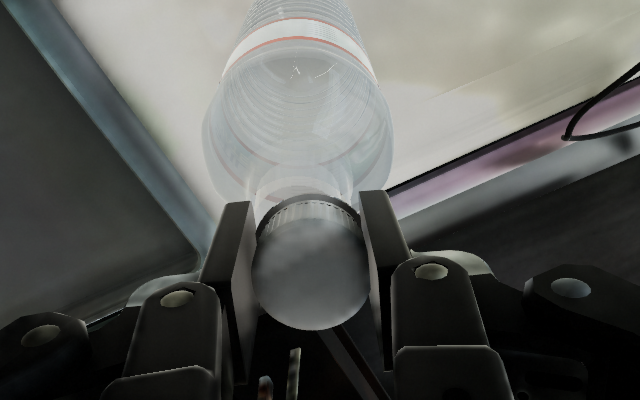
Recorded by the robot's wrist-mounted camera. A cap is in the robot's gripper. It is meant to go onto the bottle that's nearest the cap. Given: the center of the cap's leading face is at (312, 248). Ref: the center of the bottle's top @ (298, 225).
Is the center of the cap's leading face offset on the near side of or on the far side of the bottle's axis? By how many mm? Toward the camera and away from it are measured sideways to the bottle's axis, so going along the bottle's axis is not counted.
Far side, 1.9 mm
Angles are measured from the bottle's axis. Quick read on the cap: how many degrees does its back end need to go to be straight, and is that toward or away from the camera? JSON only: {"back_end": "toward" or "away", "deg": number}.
{"back_end": "away", "deg": 13}
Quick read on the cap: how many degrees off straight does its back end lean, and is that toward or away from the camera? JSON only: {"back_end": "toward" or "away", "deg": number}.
{"back_end": "toward", "deg": 13}
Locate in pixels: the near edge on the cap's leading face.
(312, 191)
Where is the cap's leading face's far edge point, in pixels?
(312, 301)
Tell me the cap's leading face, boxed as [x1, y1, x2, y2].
[253, 192, 370, 300]
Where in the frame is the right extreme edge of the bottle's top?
(344, 225)
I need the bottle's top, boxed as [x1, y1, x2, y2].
[252, 185, 343, 262]
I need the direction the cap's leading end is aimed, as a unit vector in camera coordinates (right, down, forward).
[-0.01, -0.29, 0.96]
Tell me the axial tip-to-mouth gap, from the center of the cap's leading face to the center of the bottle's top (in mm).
6.9 mm
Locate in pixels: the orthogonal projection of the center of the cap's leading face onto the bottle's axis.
(298, 241)
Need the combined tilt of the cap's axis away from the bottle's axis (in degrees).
13°
